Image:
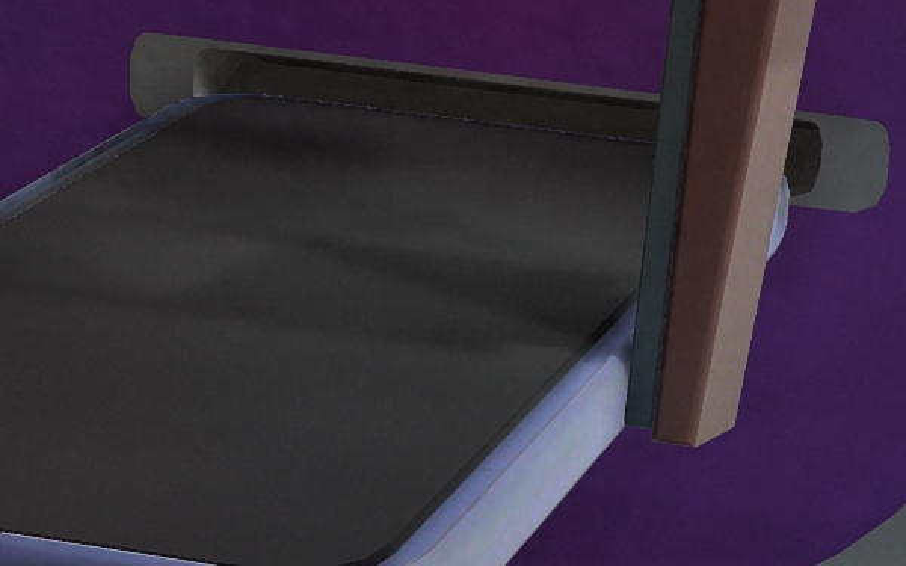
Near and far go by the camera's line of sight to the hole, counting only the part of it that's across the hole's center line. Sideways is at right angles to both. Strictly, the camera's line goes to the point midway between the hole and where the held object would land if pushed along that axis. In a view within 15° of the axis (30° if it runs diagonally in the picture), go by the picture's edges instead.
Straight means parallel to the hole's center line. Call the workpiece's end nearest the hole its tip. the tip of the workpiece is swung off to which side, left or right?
right
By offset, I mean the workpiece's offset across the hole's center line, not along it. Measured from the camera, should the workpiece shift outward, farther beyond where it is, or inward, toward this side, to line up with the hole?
Inward
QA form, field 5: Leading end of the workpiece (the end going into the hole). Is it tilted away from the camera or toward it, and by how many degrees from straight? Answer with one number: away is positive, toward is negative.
4°
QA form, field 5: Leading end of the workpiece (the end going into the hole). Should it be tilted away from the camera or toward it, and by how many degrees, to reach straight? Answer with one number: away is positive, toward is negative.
-4°
